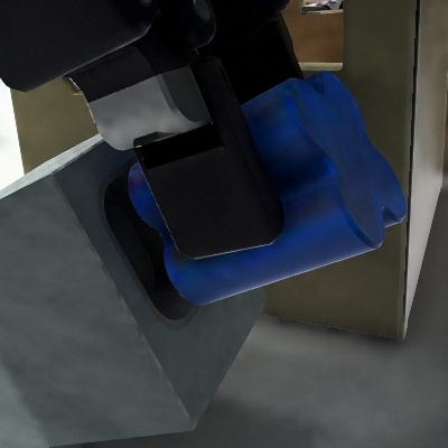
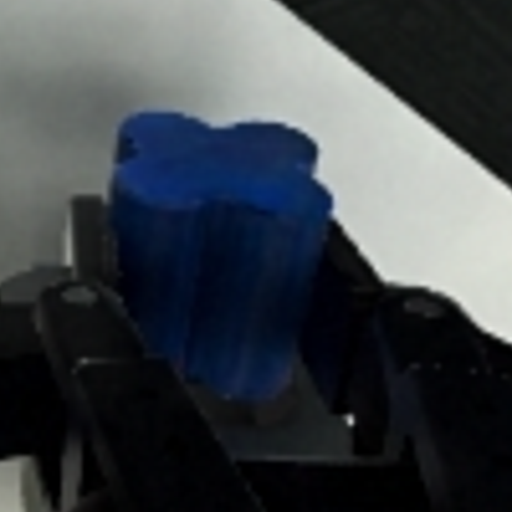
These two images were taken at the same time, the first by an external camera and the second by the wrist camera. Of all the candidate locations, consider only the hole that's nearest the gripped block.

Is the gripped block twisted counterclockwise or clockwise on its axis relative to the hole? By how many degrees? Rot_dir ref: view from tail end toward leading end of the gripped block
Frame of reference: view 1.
Clockwise, 10°

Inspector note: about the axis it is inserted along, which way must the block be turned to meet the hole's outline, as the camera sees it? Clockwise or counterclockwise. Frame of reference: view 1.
counterclockwise

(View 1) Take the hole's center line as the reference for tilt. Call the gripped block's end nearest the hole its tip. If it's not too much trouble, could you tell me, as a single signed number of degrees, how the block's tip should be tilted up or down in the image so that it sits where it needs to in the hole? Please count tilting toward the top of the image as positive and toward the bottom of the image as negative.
+3°

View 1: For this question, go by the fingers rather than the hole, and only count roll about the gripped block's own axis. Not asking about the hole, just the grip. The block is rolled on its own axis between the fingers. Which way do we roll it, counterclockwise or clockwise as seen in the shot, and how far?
Counterclockwise, 7°

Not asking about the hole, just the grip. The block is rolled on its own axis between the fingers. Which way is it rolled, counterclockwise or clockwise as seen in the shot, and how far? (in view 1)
Clockwise, 7°
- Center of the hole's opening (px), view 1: (165, 231)
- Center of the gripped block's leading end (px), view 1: (187, 222)
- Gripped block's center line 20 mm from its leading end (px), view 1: (263, 190)
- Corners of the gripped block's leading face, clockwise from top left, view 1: (114, 171), (189, 144), (251, 266), (186, 318)
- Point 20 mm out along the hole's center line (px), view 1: (238, 205)
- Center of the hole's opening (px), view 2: (185, 361)
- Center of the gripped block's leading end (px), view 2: (189, 335)
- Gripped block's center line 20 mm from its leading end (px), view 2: (202, 251)
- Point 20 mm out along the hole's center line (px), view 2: (197, 277)
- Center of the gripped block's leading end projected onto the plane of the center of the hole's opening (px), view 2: (185, 362)
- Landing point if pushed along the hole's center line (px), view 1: (164, 230)

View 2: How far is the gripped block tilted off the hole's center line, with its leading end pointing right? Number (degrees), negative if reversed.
-1

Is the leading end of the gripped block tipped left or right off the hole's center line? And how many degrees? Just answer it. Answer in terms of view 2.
Left, 1°
